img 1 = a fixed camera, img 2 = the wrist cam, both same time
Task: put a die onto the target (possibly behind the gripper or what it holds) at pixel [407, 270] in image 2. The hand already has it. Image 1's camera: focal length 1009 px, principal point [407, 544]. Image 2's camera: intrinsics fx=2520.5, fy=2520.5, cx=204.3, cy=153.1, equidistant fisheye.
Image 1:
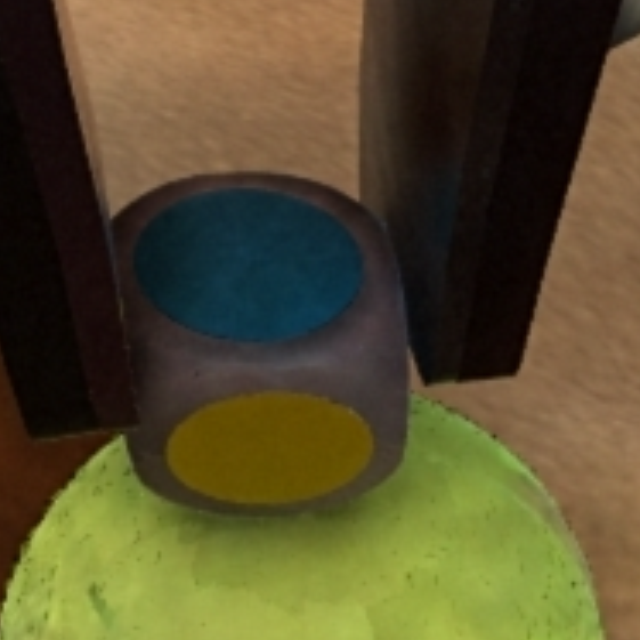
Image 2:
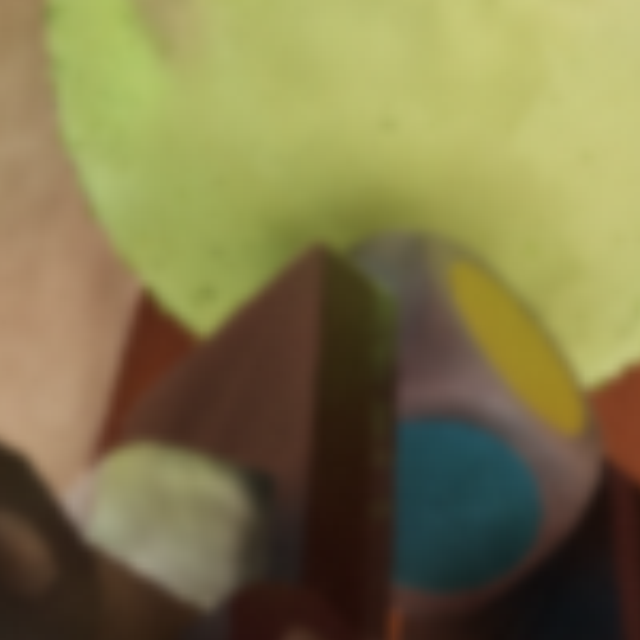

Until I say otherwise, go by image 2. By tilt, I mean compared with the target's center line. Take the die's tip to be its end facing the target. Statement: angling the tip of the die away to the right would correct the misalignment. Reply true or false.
true
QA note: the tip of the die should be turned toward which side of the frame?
Right
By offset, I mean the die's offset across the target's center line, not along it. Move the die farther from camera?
No
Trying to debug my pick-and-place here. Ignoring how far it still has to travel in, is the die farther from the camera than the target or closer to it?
Farther
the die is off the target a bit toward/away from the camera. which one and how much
away, 5 mm
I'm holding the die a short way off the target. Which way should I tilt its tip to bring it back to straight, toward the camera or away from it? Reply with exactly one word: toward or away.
toward
